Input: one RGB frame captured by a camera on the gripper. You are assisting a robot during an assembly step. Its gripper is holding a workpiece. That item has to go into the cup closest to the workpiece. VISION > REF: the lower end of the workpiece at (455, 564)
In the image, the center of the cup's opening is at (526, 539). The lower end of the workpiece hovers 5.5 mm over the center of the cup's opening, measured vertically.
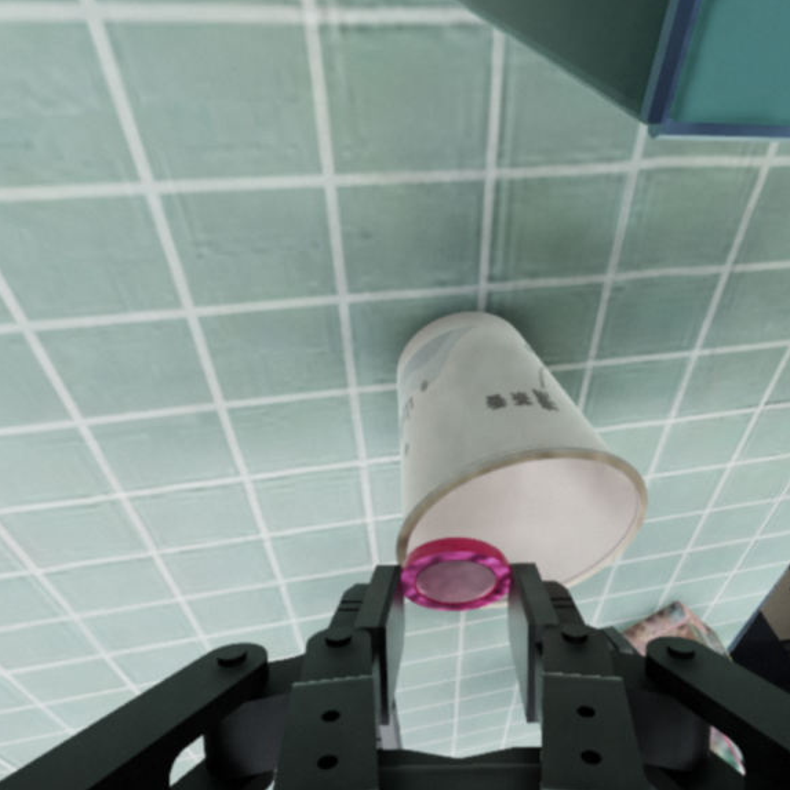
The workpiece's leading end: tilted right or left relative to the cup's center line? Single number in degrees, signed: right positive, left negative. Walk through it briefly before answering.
Leading end at (455, 564)
10 mm back along its center line: (456, 597)
If it were straight, that would be at (463, 596)
The difference has a component of 7.6 px left
At about 3.9 px/mm, that's 7.6 / 3.9 = 1.9 mm
Its rear end leans asin(1.9 / 10) = 11° that way, so its leading end points right
Answer: 11

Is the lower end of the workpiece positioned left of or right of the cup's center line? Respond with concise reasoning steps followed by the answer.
Leading end at (455, 564), cup at (526, 539)
Gap along the axis ≈ 5.5 mm
Pushed straight in, it lands at (451, 547)
Its miss has a component of 74.1 px left
Scale that way ≈ 3.57 px/mm
Offset = 74.1 / 3.57 = 20.8 mm
Answer: left

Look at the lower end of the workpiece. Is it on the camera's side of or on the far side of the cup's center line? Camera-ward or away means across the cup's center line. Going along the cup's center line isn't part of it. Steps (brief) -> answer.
Leading end at (455, 564), cup at (526, 539)
Gap along the axis ≈ 5.5 mm
Pushed straight in, it lands at (451, 547)
Its miss has a component of 14.9 px towards the camera
Scale that way ≈ 2.02 px/mm
Offset = 14.9 / 2.02 = 7.4 mm
Answer: camera's side
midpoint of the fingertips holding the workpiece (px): (456, 608)
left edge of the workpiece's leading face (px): (405, 571)
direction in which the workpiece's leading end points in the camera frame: [-0.02, -0.70, 0.71]
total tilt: 11°
